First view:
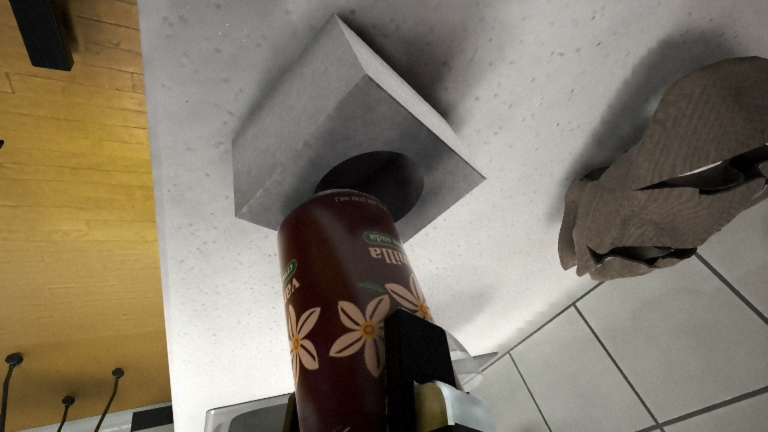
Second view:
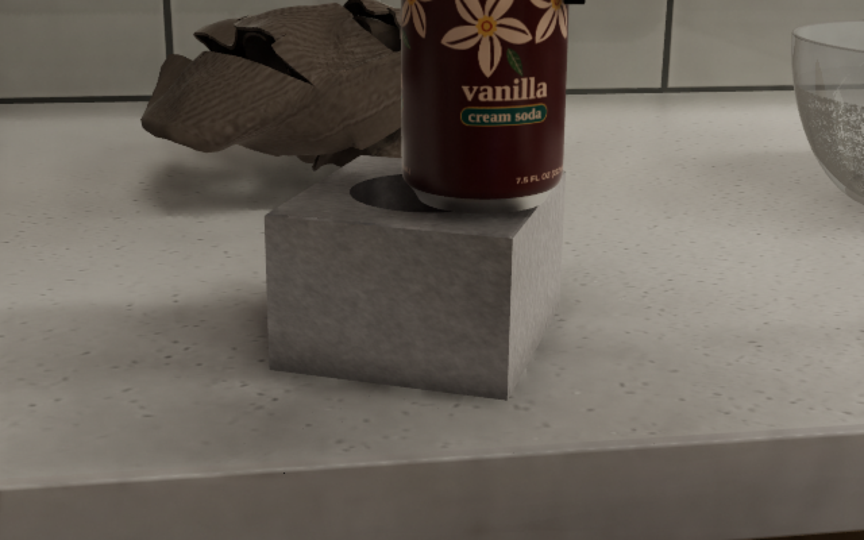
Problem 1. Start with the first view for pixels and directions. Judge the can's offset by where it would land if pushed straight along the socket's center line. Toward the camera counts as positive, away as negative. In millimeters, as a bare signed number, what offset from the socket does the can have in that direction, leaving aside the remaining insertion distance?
-7.2

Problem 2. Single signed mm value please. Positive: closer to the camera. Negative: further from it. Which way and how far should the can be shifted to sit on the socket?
7.2

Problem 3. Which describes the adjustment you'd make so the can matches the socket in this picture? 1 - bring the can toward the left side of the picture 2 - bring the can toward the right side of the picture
2

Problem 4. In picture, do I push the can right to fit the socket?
Yes
